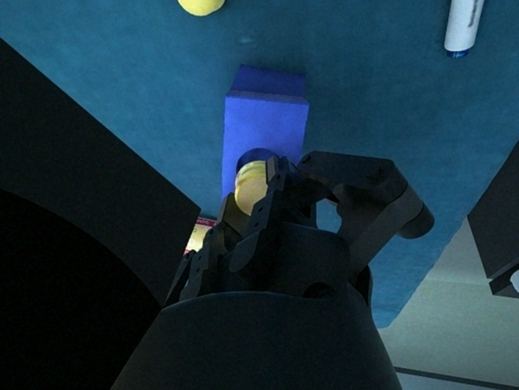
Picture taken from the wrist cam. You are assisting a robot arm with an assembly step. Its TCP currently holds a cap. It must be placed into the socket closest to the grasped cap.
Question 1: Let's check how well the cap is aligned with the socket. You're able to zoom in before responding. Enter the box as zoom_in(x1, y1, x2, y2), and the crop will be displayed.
zoom_in(210, 130, 310, 230)
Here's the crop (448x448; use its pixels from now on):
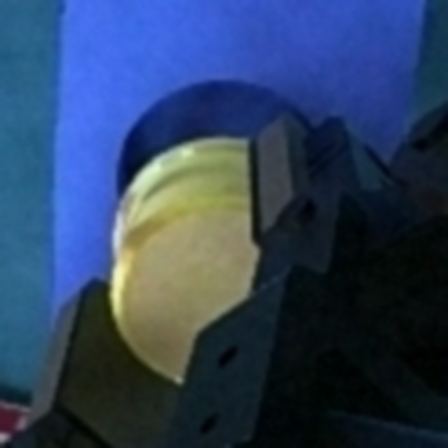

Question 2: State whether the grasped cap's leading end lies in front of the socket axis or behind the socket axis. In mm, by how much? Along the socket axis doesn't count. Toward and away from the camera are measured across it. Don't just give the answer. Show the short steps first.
Leading end at (221, 236), socket at (221, 181)
Gap along the axis ≈ 13.8 mm
Pushed straight in, it lands at (221, 202)
Its miss has a component of 20.7 px away from the viewer
Scale that way ≈ 5.64 px/mm
Offset = 20.7 / 5.64 = 3.7 mm
=> 3.7 mm behind
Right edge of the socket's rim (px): (328, 181)
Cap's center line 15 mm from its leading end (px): (220, 278)
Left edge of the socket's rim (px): (115, 181)
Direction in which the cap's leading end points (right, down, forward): [0.01, -0.45, 0.89]
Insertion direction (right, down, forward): [0.00, -0.45, 0.89]
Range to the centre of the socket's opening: 20.6 cm
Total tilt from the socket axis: 1 degree
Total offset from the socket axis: 3.7 mm
